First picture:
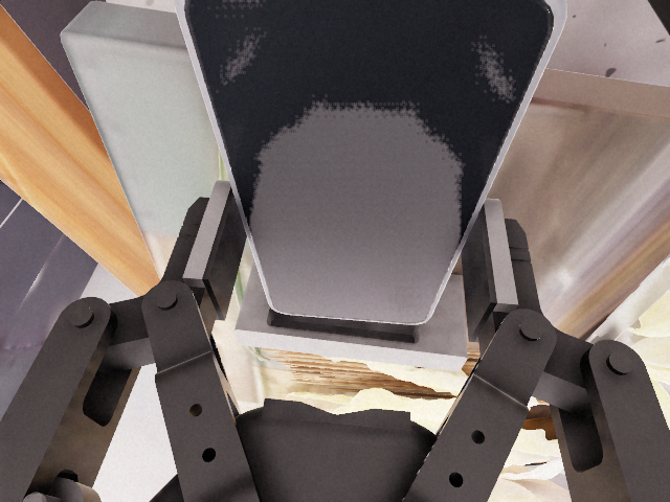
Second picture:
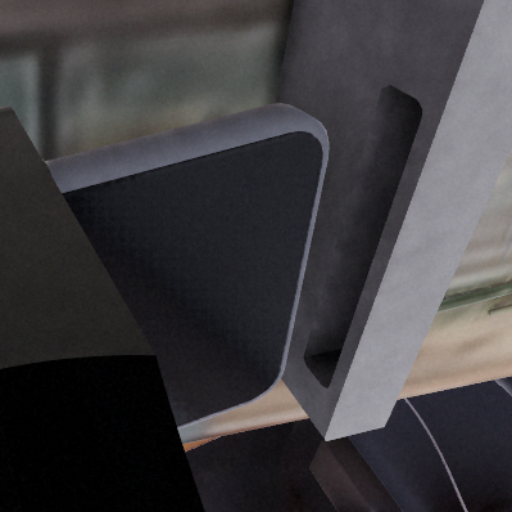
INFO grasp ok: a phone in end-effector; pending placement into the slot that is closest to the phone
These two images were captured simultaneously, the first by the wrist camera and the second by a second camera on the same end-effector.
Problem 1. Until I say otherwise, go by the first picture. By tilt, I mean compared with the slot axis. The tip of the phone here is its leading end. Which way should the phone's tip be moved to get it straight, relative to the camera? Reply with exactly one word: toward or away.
toward

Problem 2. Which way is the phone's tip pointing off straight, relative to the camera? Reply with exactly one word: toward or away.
away

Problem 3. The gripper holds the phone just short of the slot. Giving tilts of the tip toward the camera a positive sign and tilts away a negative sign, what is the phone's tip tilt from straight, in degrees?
-6.1°

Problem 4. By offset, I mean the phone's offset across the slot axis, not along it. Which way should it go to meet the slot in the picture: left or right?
Left

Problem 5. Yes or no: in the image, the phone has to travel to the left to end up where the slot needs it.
Yes

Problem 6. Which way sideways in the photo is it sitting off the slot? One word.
right
